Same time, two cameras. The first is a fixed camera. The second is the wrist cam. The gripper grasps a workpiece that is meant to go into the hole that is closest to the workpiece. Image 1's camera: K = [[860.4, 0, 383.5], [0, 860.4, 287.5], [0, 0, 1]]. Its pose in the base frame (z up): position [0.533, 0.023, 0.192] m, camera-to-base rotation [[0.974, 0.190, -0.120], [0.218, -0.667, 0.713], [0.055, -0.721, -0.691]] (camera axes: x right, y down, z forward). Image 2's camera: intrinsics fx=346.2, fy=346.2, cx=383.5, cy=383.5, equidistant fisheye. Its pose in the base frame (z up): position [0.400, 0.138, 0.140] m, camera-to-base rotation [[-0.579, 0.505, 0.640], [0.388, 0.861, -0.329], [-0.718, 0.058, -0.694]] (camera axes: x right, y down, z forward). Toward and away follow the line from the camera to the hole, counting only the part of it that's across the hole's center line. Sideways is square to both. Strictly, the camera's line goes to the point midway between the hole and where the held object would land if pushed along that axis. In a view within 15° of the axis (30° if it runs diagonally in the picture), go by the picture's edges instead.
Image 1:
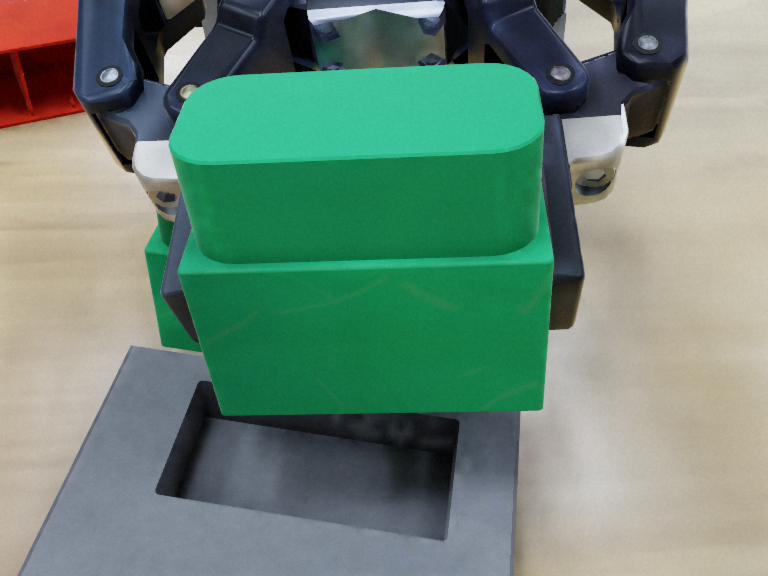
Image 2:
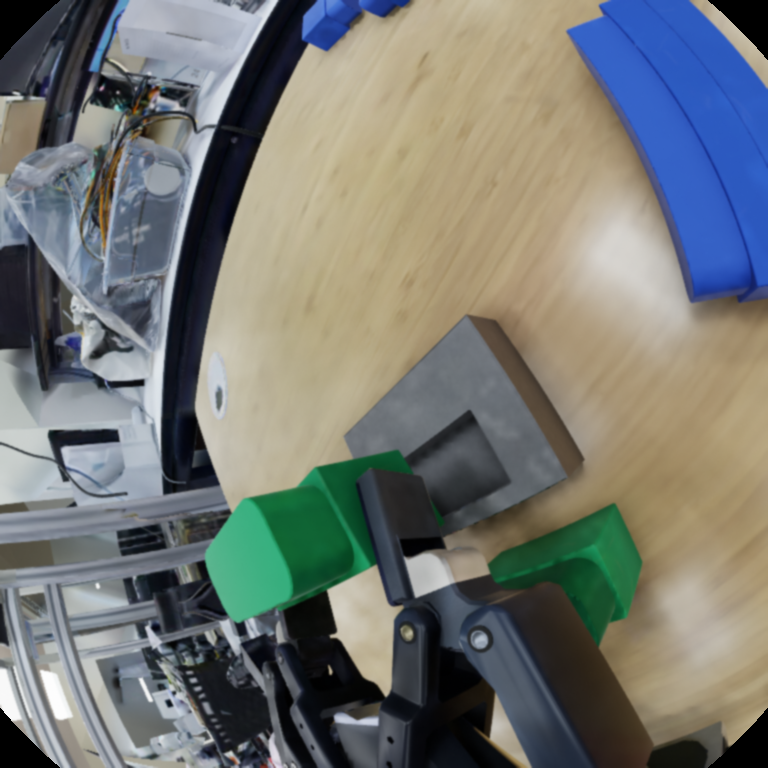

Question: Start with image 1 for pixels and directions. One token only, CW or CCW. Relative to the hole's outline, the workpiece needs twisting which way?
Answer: CW
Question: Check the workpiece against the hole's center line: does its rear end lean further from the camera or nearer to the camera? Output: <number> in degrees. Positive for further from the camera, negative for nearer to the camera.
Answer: 1.8
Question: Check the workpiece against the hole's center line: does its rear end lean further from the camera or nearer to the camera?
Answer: Further
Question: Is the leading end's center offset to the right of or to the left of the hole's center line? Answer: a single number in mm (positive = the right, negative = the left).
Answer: 14.1
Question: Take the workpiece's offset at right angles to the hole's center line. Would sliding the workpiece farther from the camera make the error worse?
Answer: Yes
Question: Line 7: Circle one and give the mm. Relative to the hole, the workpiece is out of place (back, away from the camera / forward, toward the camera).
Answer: Back, away from the camera, 2.8 mm
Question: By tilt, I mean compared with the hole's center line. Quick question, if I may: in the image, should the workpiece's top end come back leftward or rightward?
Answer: It should come back 7.6° rightward.
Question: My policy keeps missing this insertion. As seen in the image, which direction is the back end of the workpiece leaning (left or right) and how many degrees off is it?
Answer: Left, 7.6 degrees
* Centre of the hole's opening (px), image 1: (314, 455)
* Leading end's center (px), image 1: (383, 355)
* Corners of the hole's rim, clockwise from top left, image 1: (199, 379), (460, 419), (447, 541), (153, 493)
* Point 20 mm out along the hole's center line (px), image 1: (314, 400)
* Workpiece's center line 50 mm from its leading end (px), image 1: (360, 151)
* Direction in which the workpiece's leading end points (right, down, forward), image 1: [0.08, 0.74, 0.67]
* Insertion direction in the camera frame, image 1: [-0.06, 0.72, 0.69]
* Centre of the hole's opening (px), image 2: (436, 479)
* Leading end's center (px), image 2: (369, 523)
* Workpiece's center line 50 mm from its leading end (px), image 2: (260, 564)
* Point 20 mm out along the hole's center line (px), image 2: (405, 492)
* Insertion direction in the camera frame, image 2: [0.72, -0.06, 0.69]
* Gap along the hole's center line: 32.1 mm
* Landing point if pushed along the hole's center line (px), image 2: (421, 500)
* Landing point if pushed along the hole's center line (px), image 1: (375, 447)
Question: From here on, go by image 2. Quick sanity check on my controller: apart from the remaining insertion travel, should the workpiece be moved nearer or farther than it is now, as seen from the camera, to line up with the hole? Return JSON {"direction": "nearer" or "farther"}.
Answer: {"direction": "nearer"}
